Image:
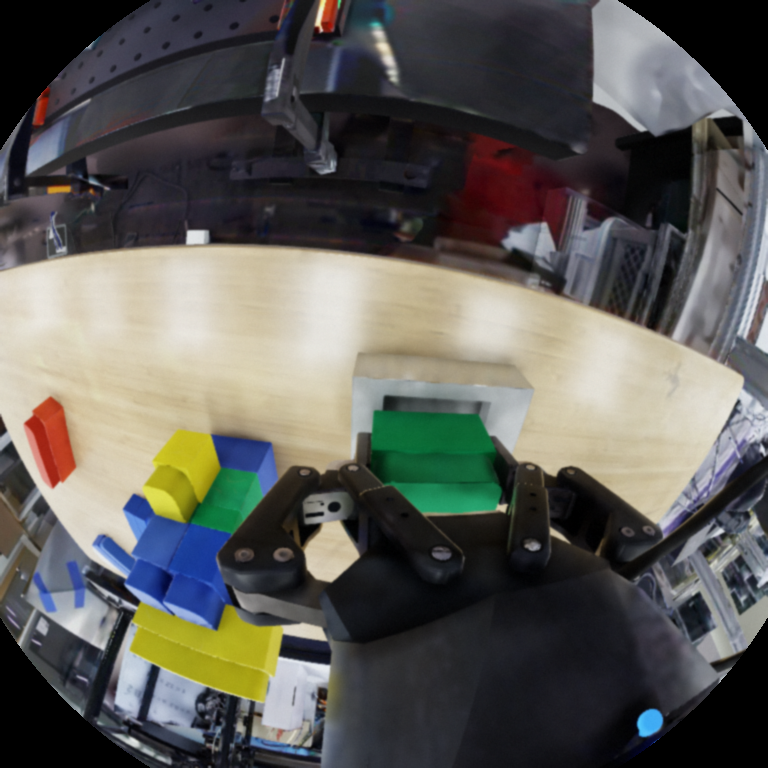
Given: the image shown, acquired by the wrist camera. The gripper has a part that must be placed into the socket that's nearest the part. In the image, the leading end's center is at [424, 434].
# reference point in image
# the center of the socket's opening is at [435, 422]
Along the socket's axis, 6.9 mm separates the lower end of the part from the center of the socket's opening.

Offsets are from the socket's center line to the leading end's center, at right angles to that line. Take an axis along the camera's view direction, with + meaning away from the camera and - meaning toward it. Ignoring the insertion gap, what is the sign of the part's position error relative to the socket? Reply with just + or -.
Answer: +
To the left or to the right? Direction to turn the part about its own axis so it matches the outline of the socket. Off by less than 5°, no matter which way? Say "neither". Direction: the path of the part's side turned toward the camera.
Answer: neither
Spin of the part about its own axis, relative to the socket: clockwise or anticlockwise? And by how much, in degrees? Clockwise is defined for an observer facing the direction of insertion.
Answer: anticlockwise, 1°
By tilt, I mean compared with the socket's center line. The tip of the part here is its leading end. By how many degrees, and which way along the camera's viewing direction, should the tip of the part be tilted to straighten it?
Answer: 3° toward the camera
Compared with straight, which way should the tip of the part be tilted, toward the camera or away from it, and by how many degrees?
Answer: Toward the camera, 3°
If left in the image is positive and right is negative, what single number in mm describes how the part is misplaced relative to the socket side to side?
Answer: +7.6 mm
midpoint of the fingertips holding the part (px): [427, 448]
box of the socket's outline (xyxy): [379, 395, 491, 445]
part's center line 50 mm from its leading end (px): [435, 492]
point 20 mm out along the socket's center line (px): [439, 442]
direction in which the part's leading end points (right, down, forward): [0.01, -0.42, 0.91]
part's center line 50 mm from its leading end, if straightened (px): [434, 496]
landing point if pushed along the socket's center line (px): [423, 427]
